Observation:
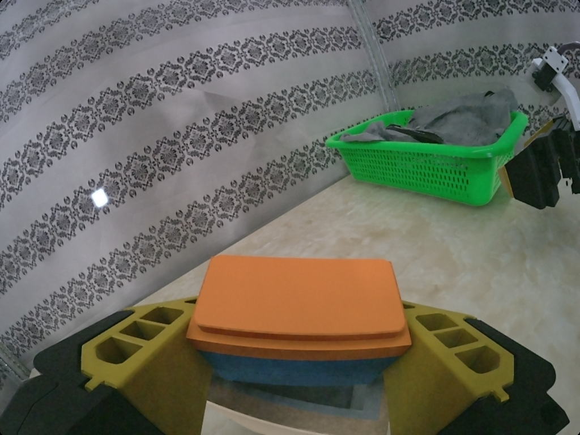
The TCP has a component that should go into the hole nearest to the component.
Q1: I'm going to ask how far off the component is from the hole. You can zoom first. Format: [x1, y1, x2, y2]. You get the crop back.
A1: [120, 135, 420, 435]
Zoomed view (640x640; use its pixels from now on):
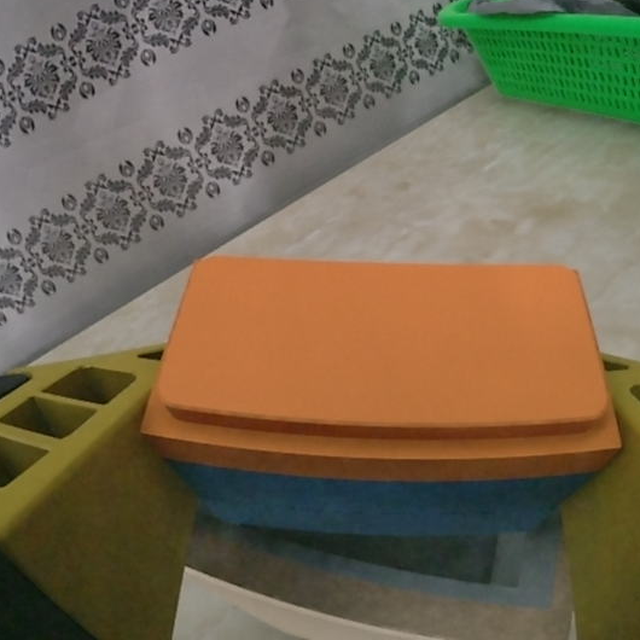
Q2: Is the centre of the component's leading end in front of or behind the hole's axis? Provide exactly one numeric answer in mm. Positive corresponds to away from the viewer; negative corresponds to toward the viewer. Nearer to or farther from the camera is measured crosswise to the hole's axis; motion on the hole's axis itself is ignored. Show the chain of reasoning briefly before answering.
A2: Leading end at (378, 465), hole at (377, 484)
Gap along the axis ≈ 4.4 mm
Pushed straight in, it lands at (378, 471)
Its miss has a component of 12.9 px away from the viewer
Scale that way ≈ 4.13 px/mm
Offset = 12.9 / 4.13 = 3.1 mm
Final answer: +3.1
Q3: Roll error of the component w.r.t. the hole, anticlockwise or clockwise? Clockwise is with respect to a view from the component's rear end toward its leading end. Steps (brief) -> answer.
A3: Across its leading end, its midline runs from (233, 454) to (524, 463)
Matched to the hole, that would run from (240, 428) to (524, 490)
So it's rolled about 12° anticlockwise
Final answer: anticlockwise
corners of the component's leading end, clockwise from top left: (244, 392), (517, 401), (531, 531), (220, 520)
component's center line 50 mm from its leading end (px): (384, 345)
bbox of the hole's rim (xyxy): [203, 381, 537, 588]
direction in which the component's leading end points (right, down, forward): [0.01, 0.77, 0.63]
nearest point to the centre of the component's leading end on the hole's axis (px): (378, 478)
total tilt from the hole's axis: 1°
